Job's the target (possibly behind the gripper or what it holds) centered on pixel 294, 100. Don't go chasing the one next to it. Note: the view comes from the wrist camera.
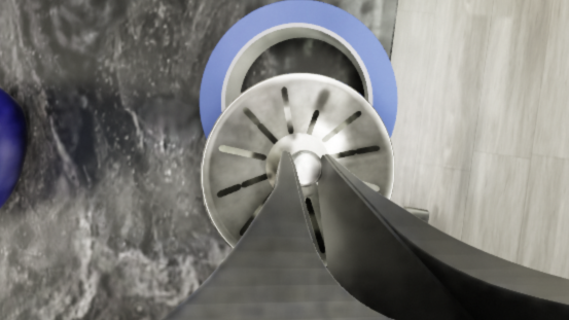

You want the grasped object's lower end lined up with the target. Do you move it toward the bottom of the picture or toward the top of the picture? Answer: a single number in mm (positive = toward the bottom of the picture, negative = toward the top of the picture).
-31

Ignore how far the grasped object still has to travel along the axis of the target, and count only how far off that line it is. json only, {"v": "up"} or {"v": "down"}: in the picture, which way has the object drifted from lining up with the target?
{"v": "down"}

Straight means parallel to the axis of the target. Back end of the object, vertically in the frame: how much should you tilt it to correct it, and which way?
3°, down

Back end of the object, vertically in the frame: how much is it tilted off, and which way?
3°, up

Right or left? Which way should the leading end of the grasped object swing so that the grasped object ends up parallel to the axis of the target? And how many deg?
18° right

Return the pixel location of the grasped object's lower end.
[297, 164]

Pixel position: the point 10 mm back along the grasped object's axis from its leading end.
[301, 168]

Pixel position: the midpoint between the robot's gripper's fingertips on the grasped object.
[302, 158]

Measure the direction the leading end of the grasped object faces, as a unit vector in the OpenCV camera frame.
[-0.21, 0.05, 0.98]

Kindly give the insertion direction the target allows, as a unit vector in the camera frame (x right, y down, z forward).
[0.11, 0.00, 0.99]

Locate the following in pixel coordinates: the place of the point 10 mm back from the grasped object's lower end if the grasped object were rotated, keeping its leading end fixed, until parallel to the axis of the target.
[294, 169]

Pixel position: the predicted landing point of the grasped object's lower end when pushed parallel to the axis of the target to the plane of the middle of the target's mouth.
[302, 159]
